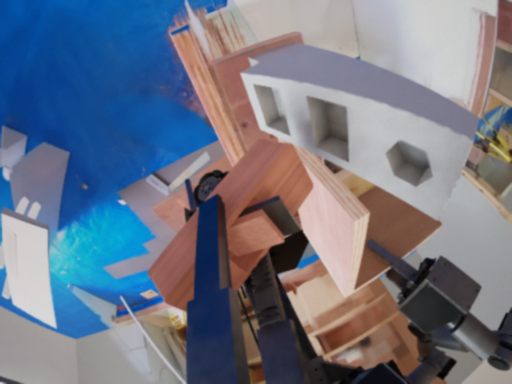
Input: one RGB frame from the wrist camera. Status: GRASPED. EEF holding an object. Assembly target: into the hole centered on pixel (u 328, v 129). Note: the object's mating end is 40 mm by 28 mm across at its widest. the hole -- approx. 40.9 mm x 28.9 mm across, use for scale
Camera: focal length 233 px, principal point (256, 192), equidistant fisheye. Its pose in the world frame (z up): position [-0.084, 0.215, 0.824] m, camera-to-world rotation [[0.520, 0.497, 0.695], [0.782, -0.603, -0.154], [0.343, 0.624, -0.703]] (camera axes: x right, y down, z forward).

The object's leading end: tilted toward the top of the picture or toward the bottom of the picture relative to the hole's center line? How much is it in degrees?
11 degrees up
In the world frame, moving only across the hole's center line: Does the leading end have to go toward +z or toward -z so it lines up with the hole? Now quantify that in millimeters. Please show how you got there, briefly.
Move toward the bottom of the picture ≈ 0.9 mm, along [0.72, 0.03, 0.69]
Move further from the camera ≈ -22.5 mm, along [0.64, -0.41, -0.65]
z: 0.9 × 0.69 + -22.5 × -0.65 = 15.2 mm
Answer: 15.2 mm +z
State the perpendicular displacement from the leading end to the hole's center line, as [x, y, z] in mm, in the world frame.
[-13.9, 9.2, 15.3]
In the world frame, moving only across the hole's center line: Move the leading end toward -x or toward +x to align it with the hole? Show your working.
Move toward the bottom of the picture ≈ 0.9 mm, along [0.72, 0.03, 0.69]
Move further from the camera ≈ -22.5 mm, along [0.64, -0.41, -0.65]
x: 0.9 × 0.72 + -22.5 × 0.64 = -13.8 mm
Answer: -x
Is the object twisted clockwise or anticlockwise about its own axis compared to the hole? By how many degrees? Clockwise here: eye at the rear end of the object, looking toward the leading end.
10 degrees anticlockwise
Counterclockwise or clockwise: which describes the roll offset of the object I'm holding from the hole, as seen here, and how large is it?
Counterclockwise, 10°.
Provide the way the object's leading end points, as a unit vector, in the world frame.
[0.13, 0.88, -0.45]
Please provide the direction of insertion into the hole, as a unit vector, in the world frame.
[0.26, 0.91, -0.32]
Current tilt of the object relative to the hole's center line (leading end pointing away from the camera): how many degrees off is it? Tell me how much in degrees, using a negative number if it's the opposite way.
1
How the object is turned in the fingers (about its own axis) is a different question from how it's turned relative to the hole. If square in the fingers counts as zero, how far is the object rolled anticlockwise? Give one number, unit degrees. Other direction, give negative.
-2
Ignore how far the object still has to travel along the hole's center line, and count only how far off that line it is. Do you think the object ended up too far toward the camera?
No
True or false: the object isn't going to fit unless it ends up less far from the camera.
True
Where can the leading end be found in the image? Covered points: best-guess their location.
(287, 162)
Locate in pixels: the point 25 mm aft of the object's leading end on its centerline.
(264, 190)
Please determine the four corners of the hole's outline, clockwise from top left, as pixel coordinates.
(306, 95), (346, 106), (348, 162), (315, 146)
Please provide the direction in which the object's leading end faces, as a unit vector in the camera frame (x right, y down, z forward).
[0.60, -0.75, 0.27]
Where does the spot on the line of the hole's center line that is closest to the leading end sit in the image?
(301, 152)
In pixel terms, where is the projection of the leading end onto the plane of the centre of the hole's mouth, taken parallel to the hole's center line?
(312, 141)
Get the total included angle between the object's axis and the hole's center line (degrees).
11
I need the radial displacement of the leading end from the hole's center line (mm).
22.6
